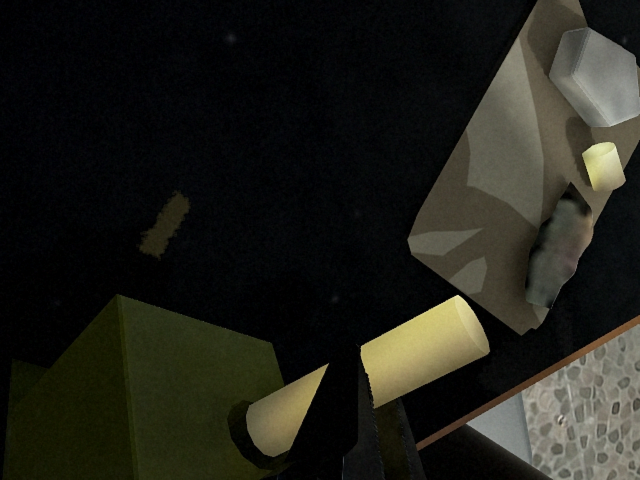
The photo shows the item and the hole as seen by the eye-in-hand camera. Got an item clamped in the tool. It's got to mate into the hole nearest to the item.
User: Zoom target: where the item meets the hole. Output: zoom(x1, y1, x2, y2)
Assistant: zoom(160, 210, 430, 480)
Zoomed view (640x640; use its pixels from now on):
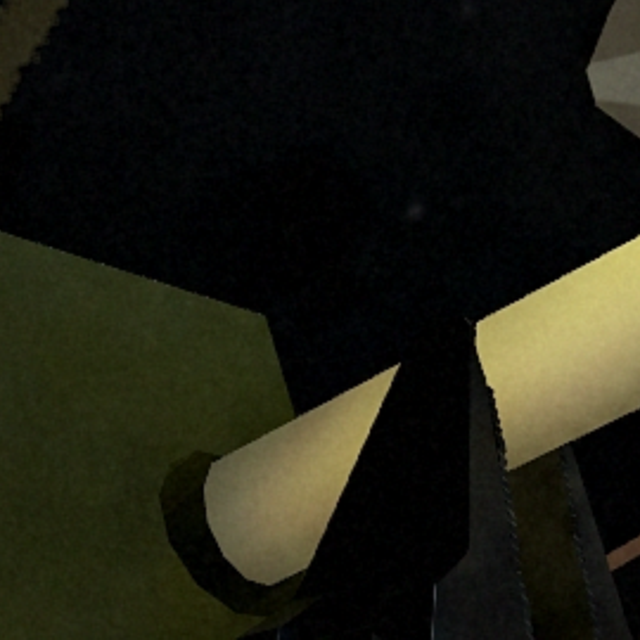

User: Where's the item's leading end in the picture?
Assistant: (249, 518)

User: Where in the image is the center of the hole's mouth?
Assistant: (233, 531)

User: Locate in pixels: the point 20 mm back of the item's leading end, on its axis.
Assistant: (401, 441)

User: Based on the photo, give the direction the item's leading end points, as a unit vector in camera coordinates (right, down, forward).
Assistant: [-0.79, 0.49, 0.37]

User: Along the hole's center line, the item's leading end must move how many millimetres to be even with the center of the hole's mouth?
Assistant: 2.8 mm

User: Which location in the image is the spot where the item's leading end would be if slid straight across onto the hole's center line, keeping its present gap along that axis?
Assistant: (250, 517)

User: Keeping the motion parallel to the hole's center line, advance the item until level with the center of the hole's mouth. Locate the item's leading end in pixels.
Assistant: (232, 532)

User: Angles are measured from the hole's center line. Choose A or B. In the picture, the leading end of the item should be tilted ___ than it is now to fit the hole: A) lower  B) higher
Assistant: A

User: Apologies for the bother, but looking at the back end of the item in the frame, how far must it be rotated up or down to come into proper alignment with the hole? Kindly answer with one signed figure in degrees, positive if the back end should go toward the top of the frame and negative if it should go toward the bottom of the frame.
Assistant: +11°
